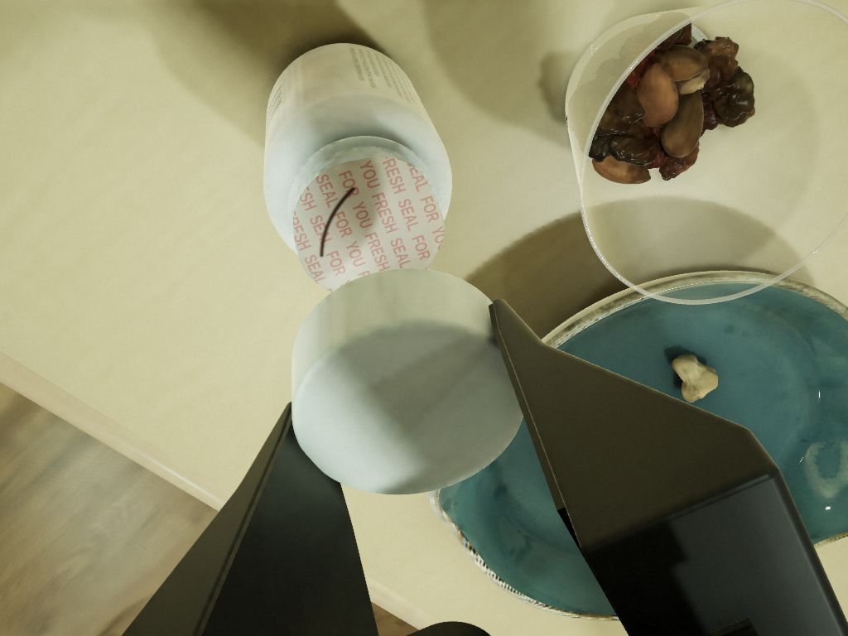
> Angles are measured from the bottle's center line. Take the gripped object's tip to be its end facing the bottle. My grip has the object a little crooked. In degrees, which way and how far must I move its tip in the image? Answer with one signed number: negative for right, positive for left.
2°
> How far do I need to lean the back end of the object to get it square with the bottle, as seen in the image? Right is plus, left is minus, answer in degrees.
2°
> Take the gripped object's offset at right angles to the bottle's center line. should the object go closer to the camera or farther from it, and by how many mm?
closer to the camera, 9.9 mm
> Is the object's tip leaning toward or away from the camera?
It's leaning toward the camera.
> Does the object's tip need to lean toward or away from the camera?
It needs to lean away from the camera.
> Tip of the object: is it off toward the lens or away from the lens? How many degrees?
Toward the lens, 4°
